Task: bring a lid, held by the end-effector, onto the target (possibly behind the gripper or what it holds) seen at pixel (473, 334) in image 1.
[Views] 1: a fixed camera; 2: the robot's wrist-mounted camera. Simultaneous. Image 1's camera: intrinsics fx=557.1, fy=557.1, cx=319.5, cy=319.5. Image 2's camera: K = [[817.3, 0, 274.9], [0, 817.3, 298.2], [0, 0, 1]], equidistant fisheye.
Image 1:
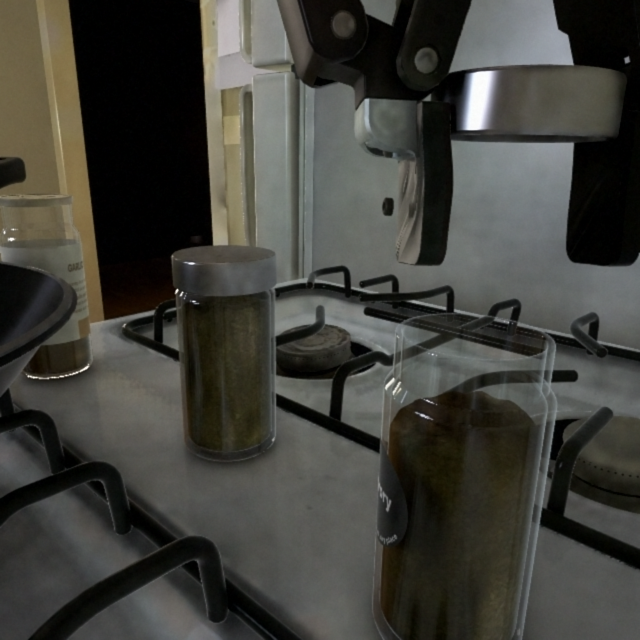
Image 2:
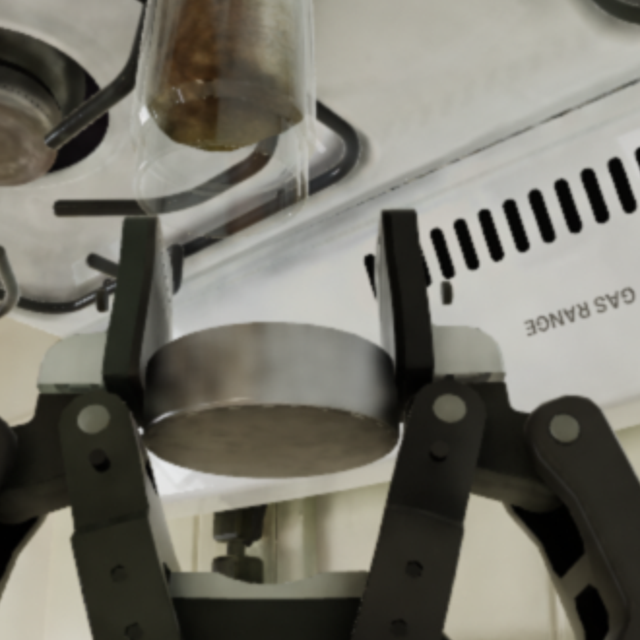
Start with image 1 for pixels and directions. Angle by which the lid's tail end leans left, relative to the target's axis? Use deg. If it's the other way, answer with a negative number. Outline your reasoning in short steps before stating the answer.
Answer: Leading end at [518, 139]
10 mm back along its center line: [522, 96]
If it were straight, that would be at [522, 96]
The difference has a component of 0.1 px right
At about 4.28 px/mm, that's 0.1 / 4.28 = 0.0 mm
Its tail end leans asin(0.0 / 10) = 0° that way
Final answer: 0
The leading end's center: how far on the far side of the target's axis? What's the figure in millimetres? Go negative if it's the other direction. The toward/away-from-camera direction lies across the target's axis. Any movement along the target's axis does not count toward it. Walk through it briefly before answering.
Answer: Image 1: leading end at [518, 139], target at [473, 334]
Image 2: leading end at [270, 373], target at [220, 194]
Let g be the gap along the axis, d the offset away from image 1's camera, and s the offset to the right in image 1
s ≈ 5.8 mm
In image 1 it looks 50.0 mm out along the axis: 0.96 g + 0.3 d - 0.01 s = 50.0
In image 2 it looks 31.5 mm out along the axis: 0.83 g - 0.53 d + 0.16 s = 31.5
Solving: g = 47.1 mm, d = 16.1 mm
Final answer: 16.1
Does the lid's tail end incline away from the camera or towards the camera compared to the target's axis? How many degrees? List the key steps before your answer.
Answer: If it were straight, the lid would be seen about 92° from end-on
It's seen about 93° from end-on
Its tail end leans 93 - 92 = 1° away from the camera, so its leading end points towards the camera
Final answer: 1° away
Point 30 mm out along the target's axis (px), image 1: [485, 213]
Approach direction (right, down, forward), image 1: [-0.02, 0.96, 0.29]
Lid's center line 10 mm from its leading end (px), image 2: [270, 426]
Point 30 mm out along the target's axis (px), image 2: [214, 317]
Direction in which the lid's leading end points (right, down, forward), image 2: [0.00, -0.89, 0.46]
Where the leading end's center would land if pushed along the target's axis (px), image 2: [272, 158]
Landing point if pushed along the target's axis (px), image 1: [497, 318]
